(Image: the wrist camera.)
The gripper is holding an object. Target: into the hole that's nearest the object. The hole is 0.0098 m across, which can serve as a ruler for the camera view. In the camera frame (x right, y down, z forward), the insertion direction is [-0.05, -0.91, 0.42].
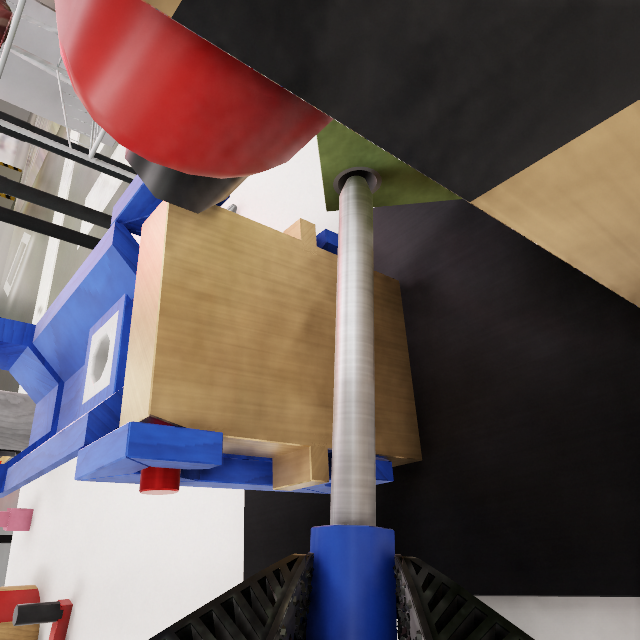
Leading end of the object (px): (356, 182)
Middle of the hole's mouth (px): (357, 183)
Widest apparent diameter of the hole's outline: 39 px
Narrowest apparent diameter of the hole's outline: 25 px
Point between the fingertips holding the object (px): (355, 580)
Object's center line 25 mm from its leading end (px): (355, 267)
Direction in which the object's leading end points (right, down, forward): [0.04, -0.88, 0.47]
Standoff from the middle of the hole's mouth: 2.7 mm
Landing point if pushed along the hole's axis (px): (355, 173)
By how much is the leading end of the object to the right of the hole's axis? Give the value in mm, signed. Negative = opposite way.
-0.3
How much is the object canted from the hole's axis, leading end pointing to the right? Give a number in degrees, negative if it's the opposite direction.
5
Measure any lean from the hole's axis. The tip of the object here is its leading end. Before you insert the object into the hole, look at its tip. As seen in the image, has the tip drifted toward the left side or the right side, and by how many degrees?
The right side, 5 degrees
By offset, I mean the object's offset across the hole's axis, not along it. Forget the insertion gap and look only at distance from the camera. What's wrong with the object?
Too close to the camera.
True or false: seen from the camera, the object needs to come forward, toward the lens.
False
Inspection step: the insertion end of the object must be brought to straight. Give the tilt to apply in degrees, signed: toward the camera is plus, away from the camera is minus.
4°
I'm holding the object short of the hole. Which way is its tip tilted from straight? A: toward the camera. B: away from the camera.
B
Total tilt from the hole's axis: 6°
